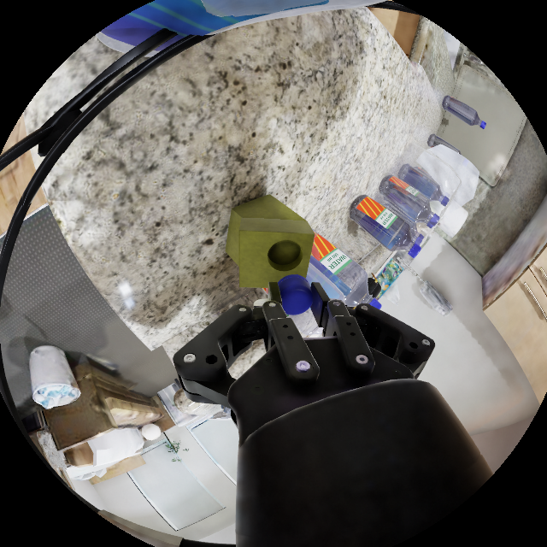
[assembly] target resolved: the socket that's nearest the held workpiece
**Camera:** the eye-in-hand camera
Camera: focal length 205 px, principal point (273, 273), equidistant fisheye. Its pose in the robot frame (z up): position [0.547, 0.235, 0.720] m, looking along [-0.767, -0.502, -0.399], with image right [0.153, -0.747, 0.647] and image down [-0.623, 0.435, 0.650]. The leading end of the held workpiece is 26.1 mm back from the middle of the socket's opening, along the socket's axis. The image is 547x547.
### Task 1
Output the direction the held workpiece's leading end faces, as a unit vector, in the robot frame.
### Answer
[-0.34, -0.61, -0.72]
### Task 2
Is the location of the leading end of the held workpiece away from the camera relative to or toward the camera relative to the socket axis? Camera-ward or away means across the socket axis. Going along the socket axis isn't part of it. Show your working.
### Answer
Leading end at (292, 289), socket at (285, 256)
Gap along the axis ≈ 26.1 mm
Pushed straight in, it lands at (288, 272)
Its miss has a component of 16.3 px away from the camera
Scale that way ≈ 0.89 px/mm
Offset = 16.3 / 0.89 = 18.3 mm
Answer: away
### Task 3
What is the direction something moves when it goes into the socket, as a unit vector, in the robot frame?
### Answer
[-0.28, -0.61, -0.74]
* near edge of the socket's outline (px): (281, 240)
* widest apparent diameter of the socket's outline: 35 px
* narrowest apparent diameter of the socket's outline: 31 px
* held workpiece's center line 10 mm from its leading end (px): (294, 296)
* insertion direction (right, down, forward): [-0.07, -0.57, 0.82]
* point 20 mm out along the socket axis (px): (288, 268)
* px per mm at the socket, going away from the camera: 0.9
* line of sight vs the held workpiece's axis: 37 deg
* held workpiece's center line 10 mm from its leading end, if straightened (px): (294, 297)
